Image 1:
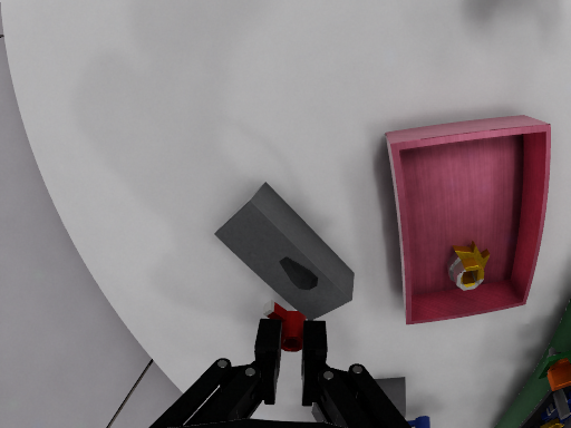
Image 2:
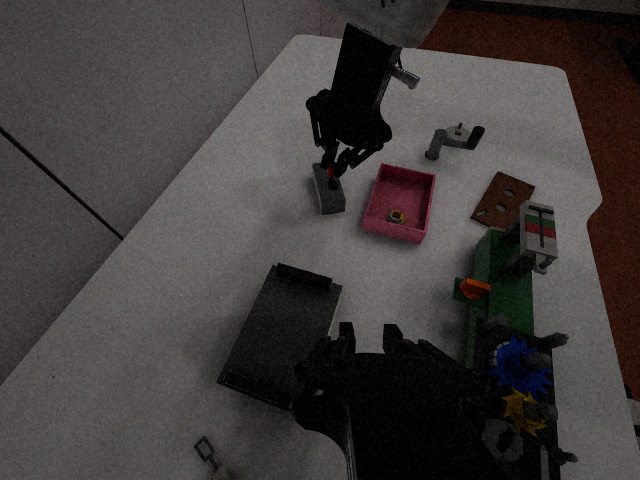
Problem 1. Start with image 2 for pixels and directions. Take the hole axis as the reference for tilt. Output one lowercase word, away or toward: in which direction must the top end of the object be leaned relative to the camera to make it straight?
away
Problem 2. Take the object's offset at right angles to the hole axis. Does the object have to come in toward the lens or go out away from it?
out
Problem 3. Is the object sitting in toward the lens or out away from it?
in
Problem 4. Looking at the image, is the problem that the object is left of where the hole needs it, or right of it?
It's left of it.
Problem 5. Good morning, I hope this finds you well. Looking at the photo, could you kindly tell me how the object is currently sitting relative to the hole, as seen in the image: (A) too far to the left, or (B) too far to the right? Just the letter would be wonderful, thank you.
A
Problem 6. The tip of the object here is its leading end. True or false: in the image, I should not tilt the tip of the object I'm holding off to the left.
True
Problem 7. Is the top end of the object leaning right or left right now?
Right
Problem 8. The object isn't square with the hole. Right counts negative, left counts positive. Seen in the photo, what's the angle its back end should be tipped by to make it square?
8°
